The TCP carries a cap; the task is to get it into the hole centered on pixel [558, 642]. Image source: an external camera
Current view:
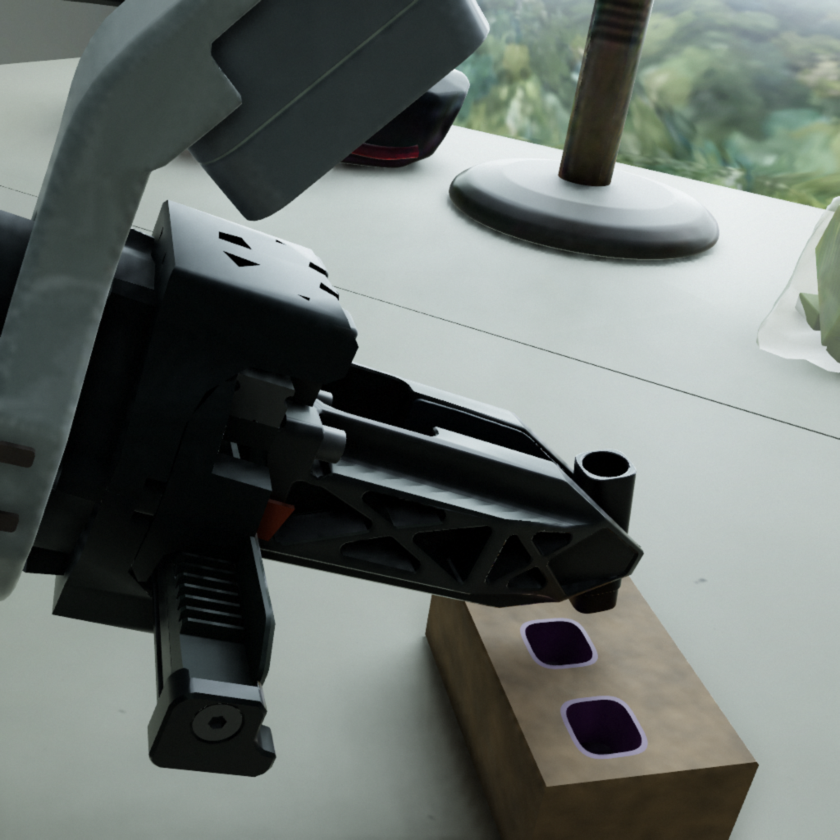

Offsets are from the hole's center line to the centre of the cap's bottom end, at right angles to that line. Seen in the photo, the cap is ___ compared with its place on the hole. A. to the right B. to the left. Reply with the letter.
A
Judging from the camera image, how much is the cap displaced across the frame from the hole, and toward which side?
4.0 mm toward the right
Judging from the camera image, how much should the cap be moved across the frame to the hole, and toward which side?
4.0 mm toward the left
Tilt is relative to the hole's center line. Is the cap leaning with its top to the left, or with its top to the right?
Top to the left
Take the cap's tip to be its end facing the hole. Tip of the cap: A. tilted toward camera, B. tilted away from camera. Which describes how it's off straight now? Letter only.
B
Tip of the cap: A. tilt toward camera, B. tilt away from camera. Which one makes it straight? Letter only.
A
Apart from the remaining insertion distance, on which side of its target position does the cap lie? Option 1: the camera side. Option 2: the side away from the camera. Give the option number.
2
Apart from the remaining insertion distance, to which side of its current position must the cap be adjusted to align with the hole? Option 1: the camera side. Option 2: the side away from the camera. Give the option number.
1
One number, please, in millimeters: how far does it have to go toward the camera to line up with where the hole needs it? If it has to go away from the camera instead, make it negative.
+7.1 mm
